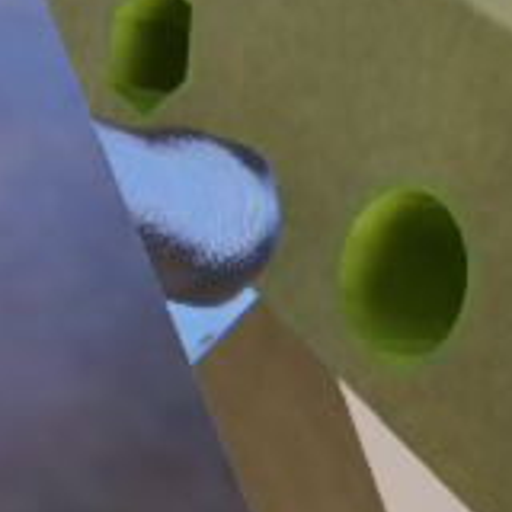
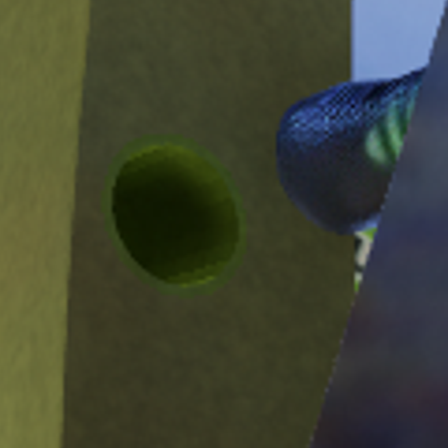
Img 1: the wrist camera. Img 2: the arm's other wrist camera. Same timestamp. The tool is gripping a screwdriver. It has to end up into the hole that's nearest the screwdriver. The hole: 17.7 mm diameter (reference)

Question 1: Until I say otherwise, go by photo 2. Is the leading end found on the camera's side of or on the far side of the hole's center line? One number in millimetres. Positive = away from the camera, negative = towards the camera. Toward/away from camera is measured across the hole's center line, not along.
2.9
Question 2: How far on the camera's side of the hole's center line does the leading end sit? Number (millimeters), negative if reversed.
-2.9
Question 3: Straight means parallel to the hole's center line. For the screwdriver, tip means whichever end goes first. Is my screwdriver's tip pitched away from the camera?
No.
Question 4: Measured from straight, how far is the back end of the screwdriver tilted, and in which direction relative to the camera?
7.9°, away from the camera
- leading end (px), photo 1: (239, 231)
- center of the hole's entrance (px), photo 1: (401, 274)
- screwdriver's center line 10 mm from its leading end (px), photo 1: (159, 209)
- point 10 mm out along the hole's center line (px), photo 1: (332, 269)
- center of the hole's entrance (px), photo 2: (176, 214)
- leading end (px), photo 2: (312, 172)
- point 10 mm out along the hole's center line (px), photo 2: (222, 198)
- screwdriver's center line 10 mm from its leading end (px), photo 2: (377, 148)
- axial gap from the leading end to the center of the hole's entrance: 23.3 mm
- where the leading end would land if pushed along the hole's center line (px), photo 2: (196, 213)
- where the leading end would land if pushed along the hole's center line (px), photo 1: (408, 246)
